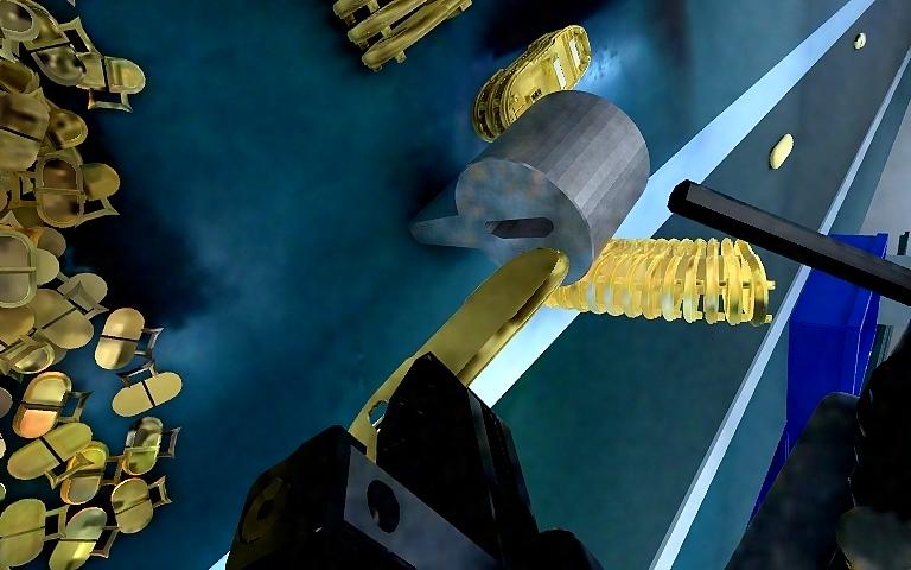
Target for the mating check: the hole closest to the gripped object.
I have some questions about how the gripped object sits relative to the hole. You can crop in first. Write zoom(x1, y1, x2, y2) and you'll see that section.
zoom(360, 80, 850, 570)
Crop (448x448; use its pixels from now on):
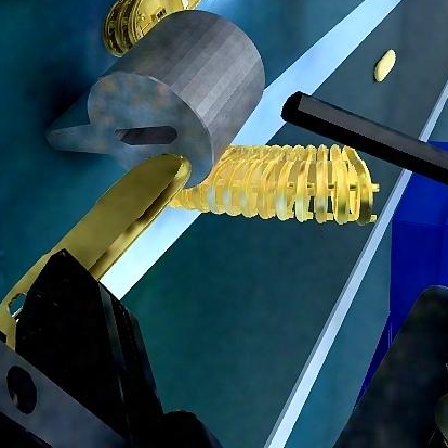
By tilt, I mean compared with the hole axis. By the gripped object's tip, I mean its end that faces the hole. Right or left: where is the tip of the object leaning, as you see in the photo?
right
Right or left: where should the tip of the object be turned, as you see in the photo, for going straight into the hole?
left
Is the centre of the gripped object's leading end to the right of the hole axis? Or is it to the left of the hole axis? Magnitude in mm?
Right, 15.4 mm
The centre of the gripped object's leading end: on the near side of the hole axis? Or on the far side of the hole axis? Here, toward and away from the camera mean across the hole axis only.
Near side
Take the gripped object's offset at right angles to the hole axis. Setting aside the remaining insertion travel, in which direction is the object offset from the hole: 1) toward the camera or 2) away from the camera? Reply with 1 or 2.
1
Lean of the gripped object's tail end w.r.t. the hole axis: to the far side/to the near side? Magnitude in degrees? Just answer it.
Far side, 11°
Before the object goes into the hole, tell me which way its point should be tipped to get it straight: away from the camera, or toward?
Away
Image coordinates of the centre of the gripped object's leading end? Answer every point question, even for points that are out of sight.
[176, 156]
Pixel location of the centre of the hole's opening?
[145, 136]
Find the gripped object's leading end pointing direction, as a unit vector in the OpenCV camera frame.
[0.68, -0.68, 0.27]
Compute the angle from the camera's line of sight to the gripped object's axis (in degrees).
63°
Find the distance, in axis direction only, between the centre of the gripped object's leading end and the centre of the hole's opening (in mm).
2.8 mm
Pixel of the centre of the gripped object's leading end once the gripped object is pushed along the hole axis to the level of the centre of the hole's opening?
[180, 152]
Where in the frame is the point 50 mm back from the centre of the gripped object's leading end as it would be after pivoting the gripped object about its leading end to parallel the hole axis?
[105, 248]
